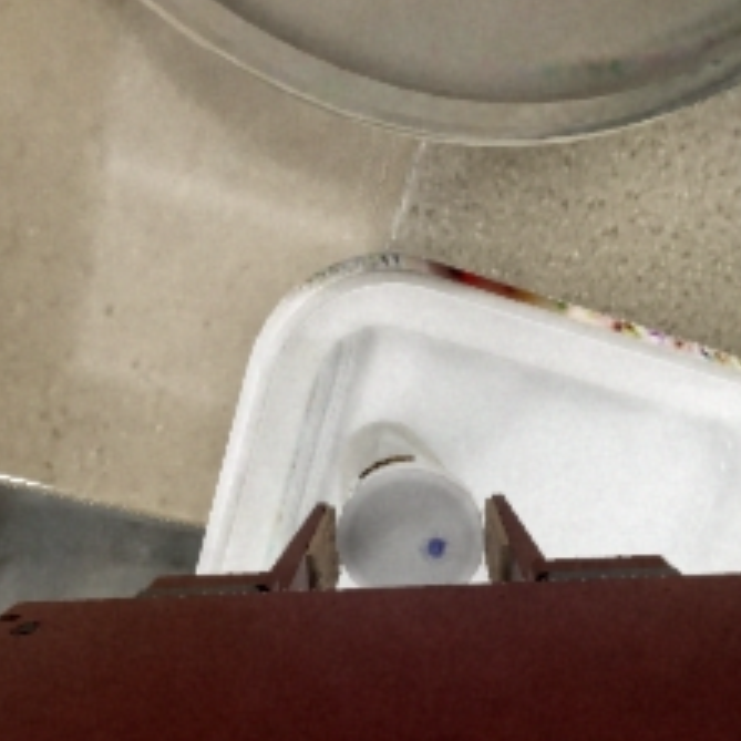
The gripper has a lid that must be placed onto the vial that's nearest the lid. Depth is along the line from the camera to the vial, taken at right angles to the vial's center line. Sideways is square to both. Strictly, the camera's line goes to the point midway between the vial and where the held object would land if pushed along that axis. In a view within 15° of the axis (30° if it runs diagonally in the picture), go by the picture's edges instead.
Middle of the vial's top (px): (402, 510)
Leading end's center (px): (410, 531)
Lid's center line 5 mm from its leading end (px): (410, 536)
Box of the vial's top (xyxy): [342, 452, 460, 564]
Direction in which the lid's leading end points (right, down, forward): [0.06, -0.25, 0.97]

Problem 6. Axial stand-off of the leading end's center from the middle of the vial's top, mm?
Unclear at this size: about 13 to 34 mm. A closer look would settle it.
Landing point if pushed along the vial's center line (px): (402, 510)
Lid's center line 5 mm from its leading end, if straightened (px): (413, 538)

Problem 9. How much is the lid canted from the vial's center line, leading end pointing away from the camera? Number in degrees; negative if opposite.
9

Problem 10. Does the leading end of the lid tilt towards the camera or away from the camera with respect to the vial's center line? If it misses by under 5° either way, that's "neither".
Away

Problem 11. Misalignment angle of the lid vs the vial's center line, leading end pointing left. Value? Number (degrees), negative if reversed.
-8

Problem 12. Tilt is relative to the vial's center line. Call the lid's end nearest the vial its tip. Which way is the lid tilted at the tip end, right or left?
Right
